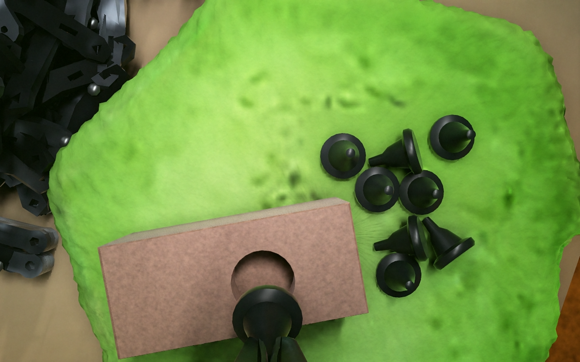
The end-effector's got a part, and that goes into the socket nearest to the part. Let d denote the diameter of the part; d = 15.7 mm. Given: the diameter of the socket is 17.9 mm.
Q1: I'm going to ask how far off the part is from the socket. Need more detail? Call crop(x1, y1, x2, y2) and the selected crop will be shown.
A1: crop(150, 182, 330, 362)
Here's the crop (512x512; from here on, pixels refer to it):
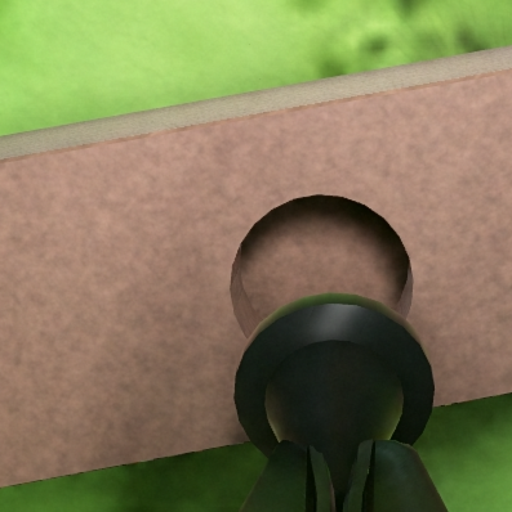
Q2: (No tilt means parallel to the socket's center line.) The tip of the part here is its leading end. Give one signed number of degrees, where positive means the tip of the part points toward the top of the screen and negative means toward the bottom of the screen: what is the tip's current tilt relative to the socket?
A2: 14.5
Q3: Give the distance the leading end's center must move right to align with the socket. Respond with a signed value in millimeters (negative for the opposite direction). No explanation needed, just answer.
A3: -1.7
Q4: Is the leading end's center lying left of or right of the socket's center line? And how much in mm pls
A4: Right, 1.7 mm
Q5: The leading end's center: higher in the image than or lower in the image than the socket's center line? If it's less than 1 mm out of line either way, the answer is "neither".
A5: Lower
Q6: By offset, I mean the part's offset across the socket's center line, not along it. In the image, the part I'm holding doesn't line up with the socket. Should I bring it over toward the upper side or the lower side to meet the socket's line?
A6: upper
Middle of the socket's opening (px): [321, 285]
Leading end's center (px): [334, 374]
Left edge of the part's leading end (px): [236, 375]
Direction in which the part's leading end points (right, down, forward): [-0.03, -0.27, 0.96]
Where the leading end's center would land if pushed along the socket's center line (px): [338, 303]
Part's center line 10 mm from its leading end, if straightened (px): [332, 417]
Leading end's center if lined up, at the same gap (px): [314, 353]
